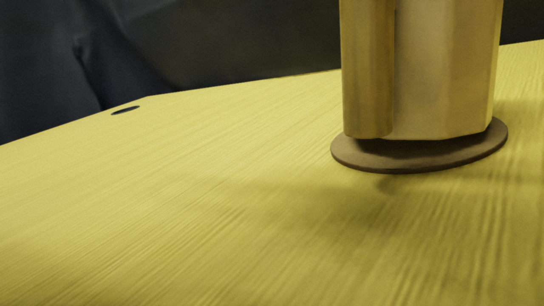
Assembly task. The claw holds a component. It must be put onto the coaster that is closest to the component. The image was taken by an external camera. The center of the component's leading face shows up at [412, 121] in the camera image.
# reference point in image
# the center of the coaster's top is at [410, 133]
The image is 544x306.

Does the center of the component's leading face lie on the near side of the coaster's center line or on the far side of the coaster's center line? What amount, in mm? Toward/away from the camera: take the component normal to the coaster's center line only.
near side, 0.5 mm

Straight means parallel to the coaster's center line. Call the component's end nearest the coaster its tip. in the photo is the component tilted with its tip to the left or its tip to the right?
left

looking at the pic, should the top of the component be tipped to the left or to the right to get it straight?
left

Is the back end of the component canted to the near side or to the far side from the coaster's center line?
far side
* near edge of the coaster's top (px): [413, 168]
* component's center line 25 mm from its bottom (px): [413, 80]
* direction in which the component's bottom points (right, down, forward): [0.10, 0.94, 0.31]
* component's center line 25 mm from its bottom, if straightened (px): [408, 81]
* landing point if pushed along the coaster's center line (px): [413, 133]
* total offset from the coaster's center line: 2.2 mm
